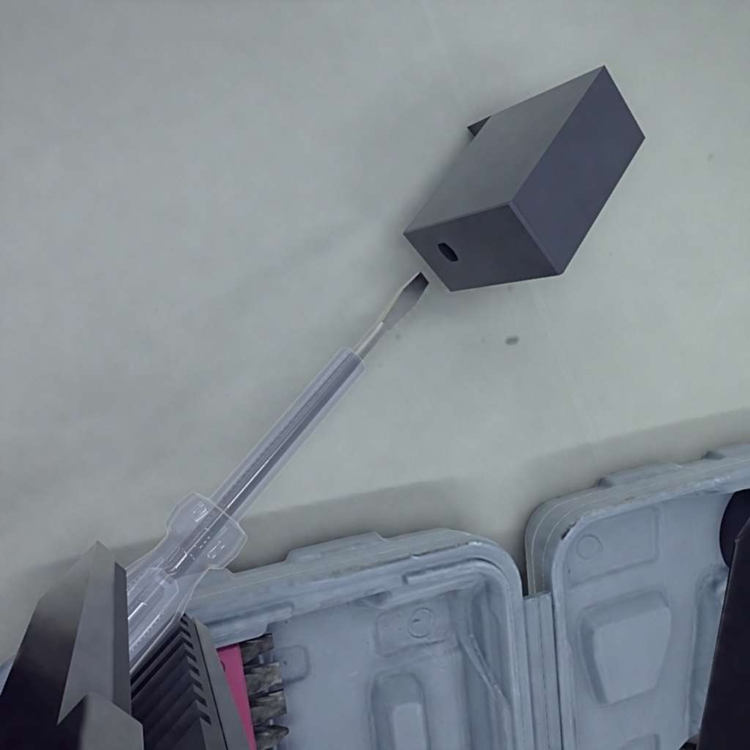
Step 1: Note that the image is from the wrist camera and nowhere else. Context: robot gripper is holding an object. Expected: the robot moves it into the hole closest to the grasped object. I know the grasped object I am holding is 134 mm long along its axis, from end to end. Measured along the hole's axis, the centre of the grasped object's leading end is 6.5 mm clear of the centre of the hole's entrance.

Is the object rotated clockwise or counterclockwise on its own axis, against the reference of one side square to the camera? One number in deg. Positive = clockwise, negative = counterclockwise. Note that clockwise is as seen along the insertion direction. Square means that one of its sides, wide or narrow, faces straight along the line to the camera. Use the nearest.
24
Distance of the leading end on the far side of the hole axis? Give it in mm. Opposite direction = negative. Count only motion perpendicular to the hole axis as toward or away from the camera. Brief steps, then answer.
Leading end at (424, 277), hole at (447, 252)
Gap along the axis ≈ 6.5 mm
Pushed straight in, it lands at (440, 254)
Its miss has a component of 6.4 px to the far side
Scale that way ≈ 2.76 px/mm
Offset = 6.4 / 2.76 = 2.3 mm
Answer: 2.3
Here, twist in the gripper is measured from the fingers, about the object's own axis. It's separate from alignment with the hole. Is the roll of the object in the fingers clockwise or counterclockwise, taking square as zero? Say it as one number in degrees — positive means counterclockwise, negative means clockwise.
-8
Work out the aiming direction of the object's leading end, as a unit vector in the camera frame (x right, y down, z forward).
[0.60, -0.72, 0.35]
